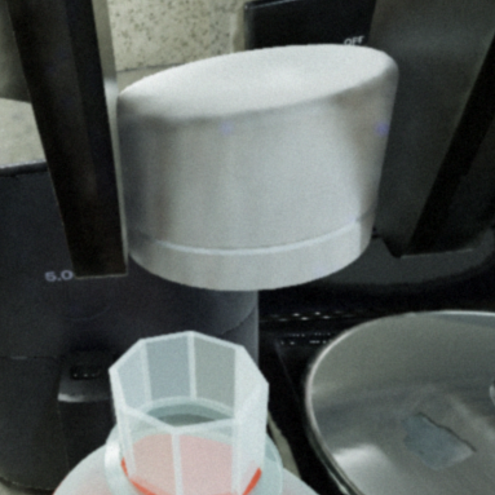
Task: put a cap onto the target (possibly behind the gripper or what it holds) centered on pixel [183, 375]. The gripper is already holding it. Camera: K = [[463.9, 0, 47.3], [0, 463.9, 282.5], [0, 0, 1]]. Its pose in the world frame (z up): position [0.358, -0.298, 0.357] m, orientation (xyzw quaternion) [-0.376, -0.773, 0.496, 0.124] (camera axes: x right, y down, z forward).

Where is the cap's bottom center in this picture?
(236, 228)
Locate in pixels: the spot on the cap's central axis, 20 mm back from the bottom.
(237, 77)
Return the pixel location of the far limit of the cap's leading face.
(231, 183)
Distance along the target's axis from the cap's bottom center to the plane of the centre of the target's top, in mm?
26 mm
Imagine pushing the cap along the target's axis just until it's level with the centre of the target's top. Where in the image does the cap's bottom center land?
(235, 370)
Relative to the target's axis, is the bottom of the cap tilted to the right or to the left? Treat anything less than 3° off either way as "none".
none
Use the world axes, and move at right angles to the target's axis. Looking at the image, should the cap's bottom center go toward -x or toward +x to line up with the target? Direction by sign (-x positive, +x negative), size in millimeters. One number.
-5
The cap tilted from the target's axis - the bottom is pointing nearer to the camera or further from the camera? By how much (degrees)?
further, 4°
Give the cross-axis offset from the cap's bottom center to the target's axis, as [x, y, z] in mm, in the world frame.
[5.5, -6.3, 0.0]
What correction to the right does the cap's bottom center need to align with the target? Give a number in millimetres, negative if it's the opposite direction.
-8
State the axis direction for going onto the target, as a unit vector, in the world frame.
[0.00, 0.00, -1.00]
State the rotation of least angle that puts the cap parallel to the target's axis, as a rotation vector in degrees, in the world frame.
[1, -4, 0]
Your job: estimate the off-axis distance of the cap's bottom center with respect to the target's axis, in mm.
8 mm
